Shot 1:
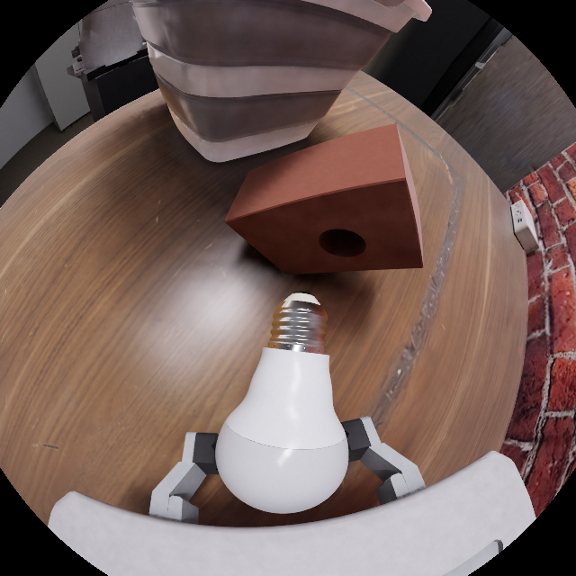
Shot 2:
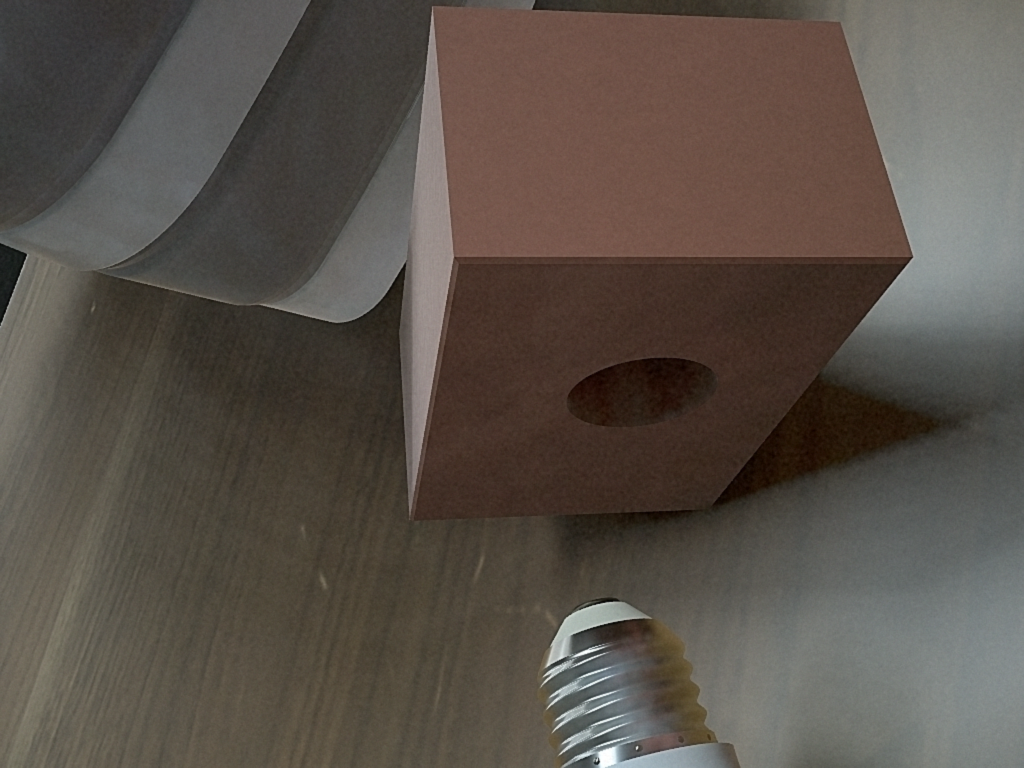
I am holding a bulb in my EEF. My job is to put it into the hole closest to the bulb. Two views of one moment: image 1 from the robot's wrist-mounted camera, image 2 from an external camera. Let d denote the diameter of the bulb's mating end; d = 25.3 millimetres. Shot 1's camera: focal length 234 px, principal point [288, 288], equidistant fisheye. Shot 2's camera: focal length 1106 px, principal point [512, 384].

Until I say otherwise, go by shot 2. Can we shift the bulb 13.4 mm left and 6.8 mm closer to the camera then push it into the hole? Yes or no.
No. That move goes the wrong way. Swing the bulb's back end 8° left, pivoting on its leading end. Shift the bulb 13.4 mm right and 6.8 mm closer to the camera. Then push it straight in.
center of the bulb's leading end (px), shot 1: [303, 292]
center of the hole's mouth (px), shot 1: [342, 244]
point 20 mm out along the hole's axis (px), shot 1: [336, 276]
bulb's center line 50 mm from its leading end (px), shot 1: [289, 400]
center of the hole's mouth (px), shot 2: [642, 394]
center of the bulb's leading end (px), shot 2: [593, 603]
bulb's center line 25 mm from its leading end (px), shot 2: [635, 754]
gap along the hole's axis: 33.6 mm
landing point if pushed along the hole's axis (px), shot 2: [569, 421]
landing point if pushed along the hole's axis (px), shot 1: [316, 234]
